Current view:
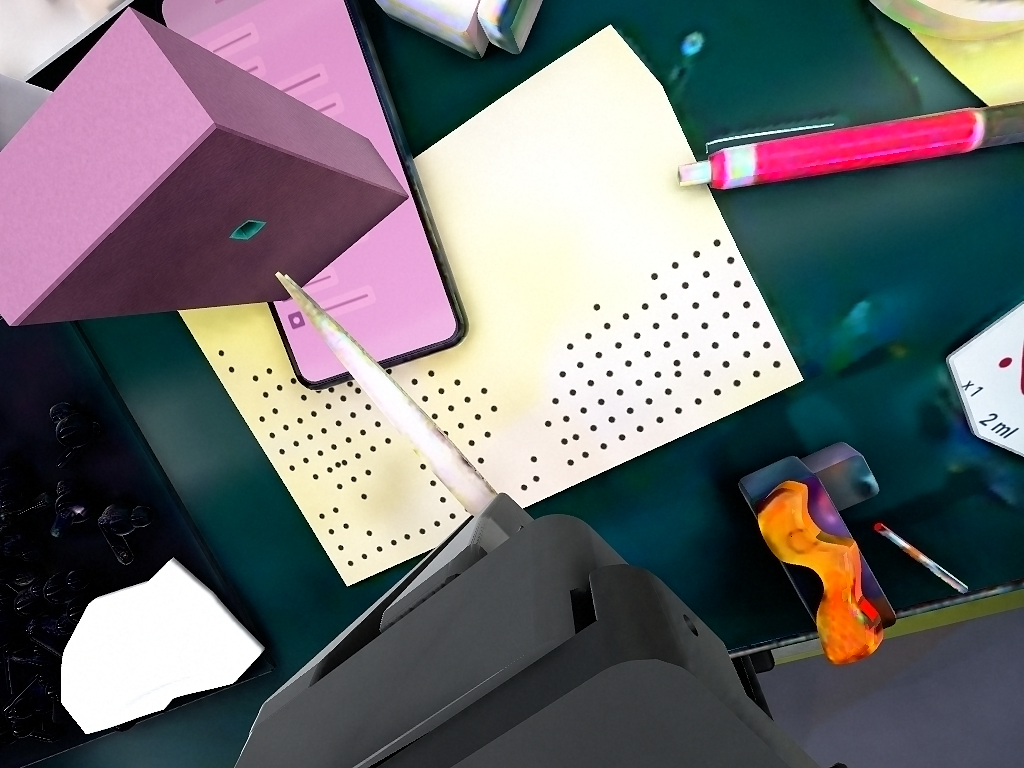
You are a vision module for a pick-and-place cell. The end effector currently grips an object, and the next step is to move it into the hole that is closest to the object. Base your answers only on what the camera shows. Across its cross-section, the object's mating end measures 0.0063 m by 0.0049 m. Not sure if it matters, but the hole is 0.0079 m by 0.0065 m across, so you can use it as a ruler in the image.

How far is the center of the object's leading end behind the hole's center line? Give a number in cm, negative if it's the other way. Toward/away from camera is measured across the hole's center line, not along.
0.63

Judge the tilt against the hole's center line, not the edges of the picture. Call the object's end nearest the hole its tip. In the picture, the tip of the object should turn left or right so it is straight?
right

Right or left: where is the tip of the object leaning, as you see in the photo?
left

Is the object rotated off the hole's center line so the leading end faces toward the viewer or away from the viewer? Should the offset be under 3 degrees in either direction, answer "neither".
neither

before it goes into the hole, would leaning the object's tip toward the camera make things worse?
no

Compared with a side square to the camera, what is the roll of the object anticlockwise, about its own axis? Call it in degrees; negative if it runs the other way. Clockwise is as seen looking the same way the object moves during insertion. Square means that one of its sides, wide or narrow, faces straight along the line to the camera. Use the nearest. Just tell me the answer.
12

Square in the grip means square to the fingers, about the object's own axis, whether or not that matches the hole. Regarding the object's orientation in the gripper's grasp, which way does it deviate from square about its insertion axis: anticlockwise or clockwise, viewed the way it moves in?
Clockwise

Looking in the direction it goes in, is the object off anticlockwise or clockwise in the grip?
clockwise

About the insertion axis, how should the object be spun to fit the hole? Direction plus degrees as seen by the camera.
CCW 12°

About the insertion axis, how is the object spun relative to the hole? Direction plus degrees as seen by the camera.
CW 12°
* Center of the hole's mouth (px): (247, 229)
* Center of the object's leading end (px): (280, 274)
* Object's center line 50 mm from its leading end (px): (399, 408)
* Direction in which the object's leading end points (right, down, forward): [-0.65, -0.76, -0.06]
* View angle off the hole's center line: 68 degrees
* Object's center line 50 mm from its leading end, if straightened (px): (387, 417)
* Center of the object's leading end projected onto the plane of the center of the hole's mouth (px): (253, 237)
